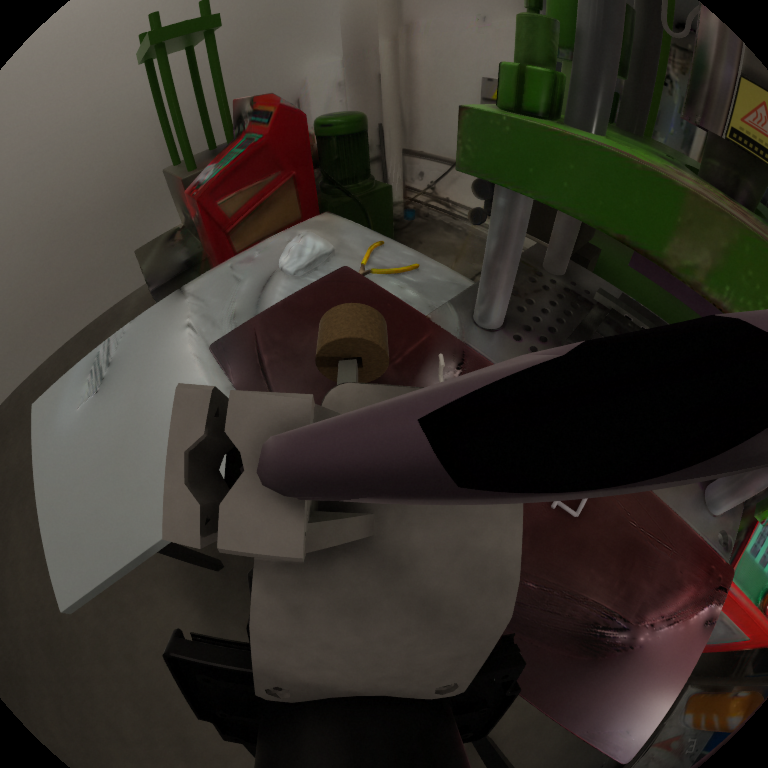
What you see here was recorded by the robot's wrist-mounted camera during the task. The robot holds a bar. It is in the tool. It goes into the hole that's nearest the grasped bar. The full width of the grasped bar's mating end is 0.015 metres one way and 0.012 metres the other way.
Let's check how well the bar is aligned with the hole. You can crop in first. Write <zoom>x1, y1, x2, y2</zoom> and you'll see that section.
<zoom>310, 320, 410, 420</zoom>
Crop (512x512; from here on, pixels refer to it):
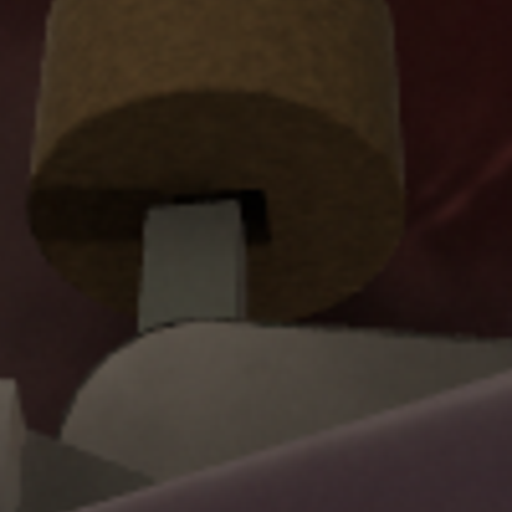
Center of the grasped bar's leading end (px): (197, 232)
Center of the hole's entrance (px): (216, 219)
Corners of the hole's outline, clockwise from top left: (159, 195), (264, 188), (271, 243), (170, 249)
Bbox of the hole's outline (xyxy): [159, 188, 271, 249]
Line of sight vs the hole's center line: 50°
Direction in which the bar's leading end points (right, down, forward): [-0.06, -0.64, 0.77]
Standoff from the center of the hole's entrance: 5.3 mm
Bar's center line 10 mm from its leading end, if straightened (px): (196, 280)
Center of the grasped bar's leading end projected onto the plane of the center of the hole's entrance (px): (197, 207)
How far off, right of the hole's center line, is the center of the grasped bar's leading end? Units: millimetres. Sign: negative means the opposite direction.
-3.1
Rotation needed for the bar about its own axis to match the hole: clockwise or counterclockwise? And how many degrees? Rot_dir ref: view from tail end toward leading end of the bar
Clockwise, 2°
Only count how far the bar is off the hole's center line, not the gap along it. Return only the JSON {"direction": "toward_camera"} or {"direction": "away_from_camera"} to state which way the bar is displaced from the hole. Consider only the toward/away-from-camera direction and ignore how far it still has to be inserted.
{"direction": "toward_camera"}
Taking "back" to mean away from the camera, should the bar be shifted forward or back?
back
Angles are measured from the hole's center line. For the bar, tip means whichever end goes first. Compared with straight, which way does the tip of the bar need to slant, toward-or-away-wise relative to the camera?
Toward the camera
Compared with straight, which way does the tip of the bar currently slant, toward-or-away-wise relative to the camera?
Away from the camera
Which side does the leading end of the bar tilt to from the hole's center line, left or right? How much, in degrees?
0°
